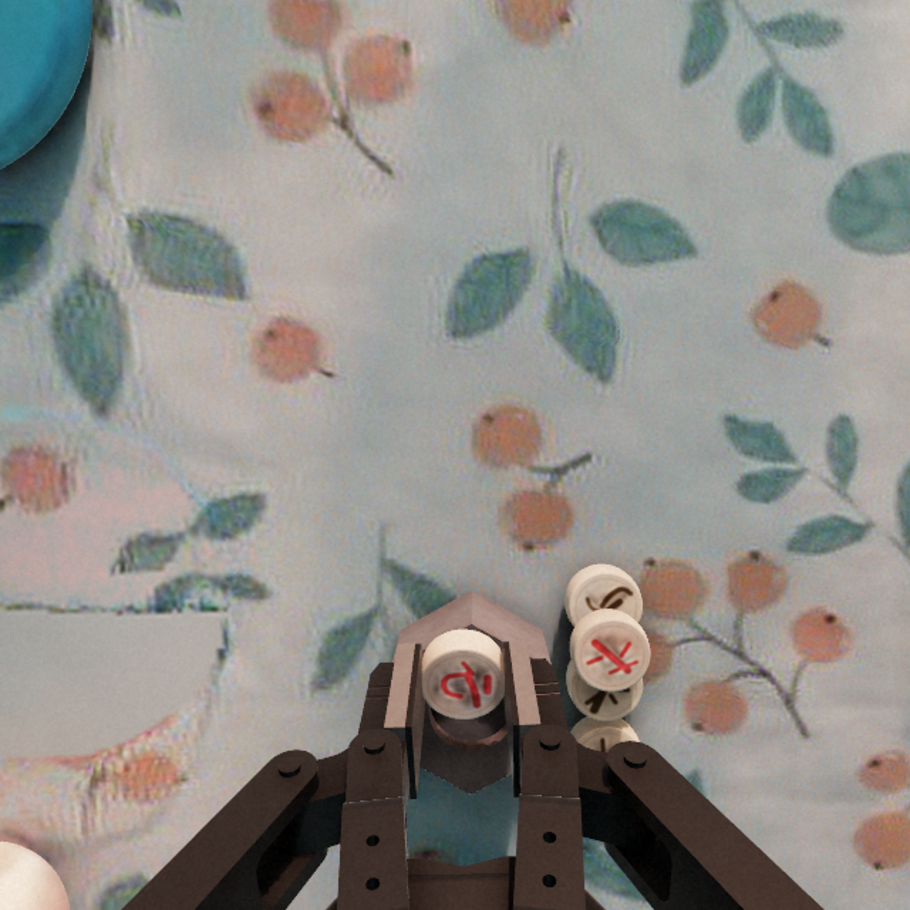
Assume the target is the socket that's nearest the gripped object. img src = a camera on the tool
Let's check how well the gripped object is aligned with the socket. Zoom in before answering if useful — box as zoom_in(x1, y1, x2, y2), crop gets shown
zoom_in(360, 540, 650, 830)
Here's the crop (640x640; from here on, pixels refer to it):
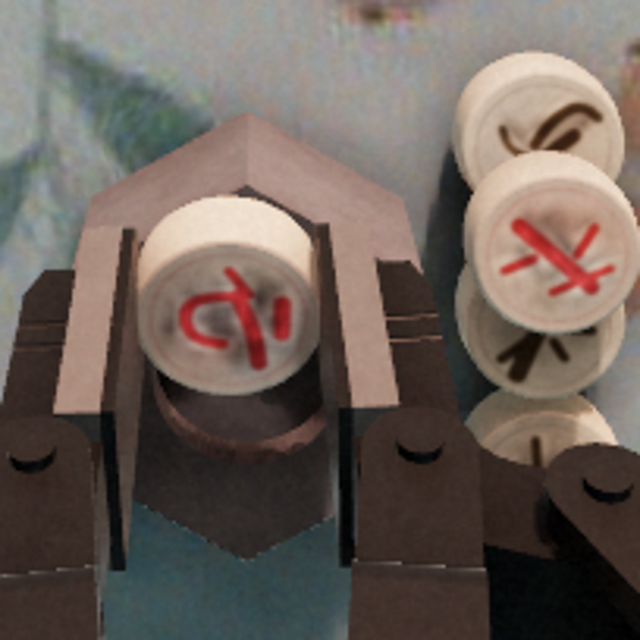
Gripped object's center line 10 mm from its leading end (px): (228, 319)
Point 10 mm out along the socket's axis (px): (246, 412)

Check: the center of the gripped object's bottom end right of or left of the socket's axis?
Left

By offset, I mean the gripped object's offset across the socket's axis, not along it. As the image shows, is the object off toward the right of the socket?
No

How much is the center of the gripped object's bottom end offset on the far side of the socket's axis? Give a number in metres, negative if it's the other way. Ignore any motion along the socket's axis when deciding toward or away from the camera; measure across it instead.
-0.0173
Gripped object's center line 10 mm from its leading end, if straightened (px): (227, 305)
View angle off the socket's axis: 27°
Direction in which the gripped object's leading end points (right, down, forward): [0.01, -0.34, 0.94]

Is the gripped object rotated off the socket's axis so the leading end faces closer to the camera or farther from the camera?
Closer
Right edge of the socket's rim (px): (341, 377)
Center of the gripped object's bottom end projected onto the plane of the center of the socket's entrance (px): (228, 256)
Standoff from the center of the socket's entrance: 0.0051 m
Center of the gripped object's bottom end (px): (228, 272)
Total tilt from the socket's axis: 12°
